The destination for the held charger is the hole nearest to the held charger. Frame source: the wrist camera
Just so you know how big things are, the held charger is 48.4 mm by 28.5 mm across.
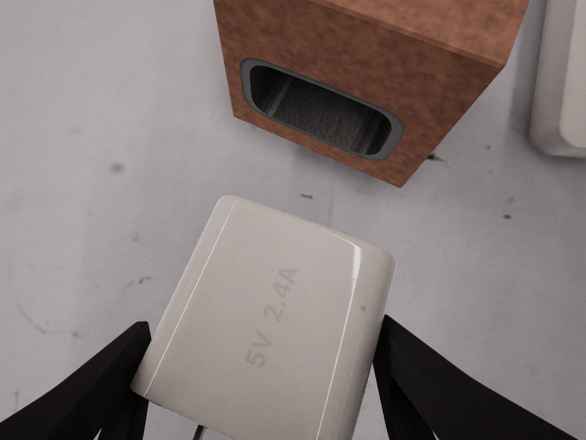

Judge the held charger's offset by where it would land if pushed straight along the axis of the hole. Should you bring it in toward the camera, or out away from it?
Out away from it
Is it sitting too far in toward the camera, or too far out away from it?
Too far in toward the camera
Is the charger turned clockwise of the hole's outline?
No.
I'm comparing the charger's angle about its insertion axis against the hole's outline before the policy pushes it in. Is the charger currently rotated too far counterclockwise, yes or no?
Yes.
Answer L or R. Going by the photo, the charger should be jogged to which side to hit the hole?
L
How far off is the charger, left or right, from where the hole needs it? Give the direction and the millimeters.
13.4 mm right
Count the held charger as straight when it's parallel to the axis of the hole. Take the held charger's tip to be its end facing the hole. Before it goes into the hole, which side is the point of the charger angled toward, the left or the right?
It's angled toward the left.
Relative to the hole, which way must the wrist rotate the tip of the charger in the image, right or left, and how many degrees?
Right, 5 degrees
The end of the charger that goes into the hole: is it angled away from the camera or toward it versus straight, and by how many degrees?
Away from the camera, 6°
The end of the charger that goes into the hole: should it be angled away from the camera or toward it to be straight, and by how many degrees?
Toward the camera, 6°
